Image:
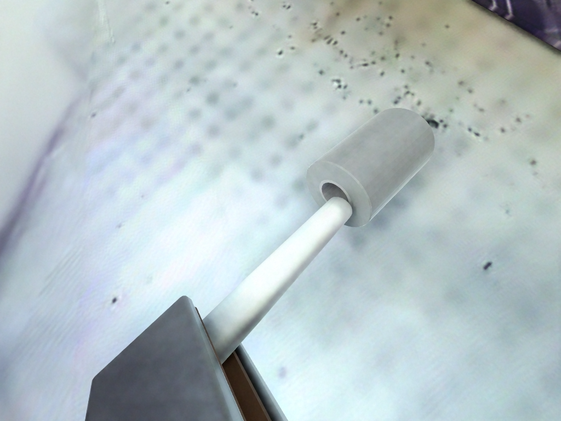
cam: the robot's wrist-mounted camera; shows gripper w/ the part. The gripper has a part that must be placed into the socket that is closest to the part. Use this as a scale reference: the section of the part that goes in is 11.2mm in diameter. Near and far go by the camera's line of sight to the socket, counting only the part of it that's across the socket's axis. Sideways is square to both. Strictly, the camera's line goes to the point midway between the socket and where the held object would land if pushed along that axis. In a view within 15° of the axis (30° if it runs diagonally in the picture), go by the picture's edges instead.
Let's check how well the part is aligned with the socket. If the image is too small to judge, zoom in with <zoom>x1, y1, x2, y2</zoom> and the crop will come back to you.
<zoom>290, 160, 420, 290</zoom>
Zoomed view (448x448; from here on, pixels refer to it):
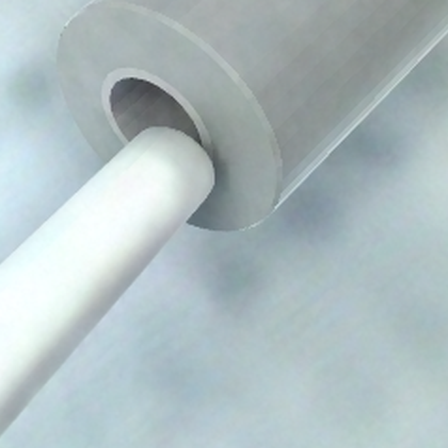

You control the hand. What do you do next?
Swing the part's rear end 3° toward the top of the picture, pivoting on its leading end. Shift the part 4.5 mm toward the top of the picture and 2.2 mm away from the viewer. Then slide it straight in.

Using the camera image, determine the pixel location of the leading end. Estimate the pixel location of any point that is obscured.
(181, 155)

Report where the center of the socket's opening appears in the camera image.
(153, 126)

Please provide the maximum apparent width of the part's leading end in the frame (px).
90 px

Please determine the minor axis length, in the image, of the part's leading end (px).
48 px

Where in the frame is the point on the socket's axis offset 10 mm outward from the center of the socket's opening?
(95, 177)

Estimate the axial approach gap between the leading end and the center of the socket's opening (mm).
1.4 mm

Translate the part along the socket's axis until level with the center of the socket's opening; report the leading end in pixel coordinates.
(189, 147)

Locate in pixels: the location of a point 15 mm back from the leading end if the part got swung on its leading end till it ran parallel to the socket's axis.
(89, 239)

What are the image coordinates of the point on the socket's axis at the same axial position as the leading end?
(145, 133)
